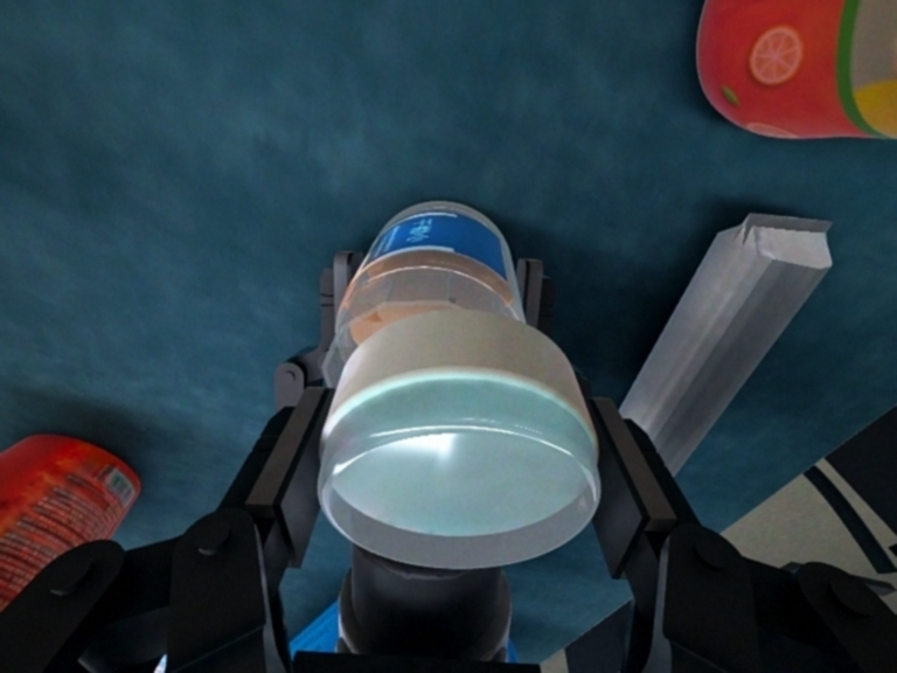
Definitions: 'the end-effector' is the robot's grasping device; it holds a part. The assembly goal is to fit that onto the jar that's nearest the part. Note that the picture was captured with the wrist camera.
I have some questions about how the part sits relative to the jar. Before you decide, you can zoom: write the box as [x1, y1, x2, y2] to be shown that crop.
[320, 190, 740, 610]
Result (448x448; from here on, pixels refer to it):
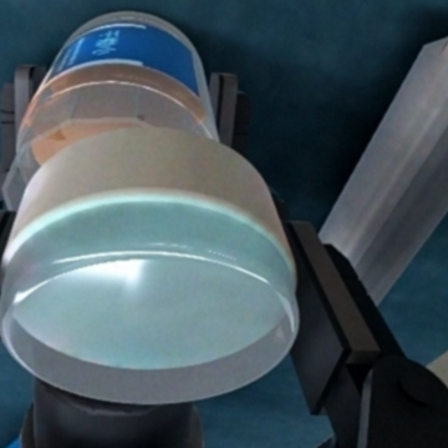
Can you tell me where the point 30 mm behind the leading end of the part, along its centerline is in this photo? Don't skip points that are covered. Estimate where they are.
[147, 335]
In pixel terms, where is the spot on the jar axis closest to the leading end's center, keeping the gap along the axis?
[111, 221]
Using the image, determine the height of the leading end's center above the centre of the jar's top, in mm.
4 mm
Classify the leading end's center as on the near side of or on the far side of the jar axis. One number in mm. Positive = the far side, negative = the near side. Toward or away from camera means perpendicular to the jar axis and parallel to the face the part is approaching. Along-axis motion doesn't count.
+2
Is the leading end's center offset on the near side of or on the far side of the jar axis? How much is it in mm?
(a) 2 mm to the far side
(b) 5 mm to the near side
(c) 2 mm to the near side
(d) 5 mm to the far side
a
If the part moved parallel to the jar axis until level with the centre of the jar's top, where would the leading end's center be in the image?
[146, 219]
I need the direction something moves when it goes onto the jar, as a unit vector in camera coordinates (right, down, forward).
[0.04, -0.57, 0.82]
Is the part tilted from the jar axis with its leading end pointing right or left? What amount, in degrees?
Left, 2°
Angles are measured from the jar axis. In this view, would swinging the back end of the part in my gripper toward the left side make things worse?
No
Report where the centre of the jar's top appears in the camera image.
[112, 211]
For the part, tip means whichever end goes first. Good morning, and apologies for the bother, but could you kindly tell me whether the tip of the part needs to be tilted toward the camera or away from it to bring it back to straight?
Away
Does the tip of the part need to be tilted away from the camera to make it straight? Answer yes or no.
yes
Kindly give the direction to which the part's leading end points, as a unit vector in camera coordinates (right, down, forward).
[0.01, -0.61, 0.79]
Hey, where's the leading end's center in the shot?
[146, 229]
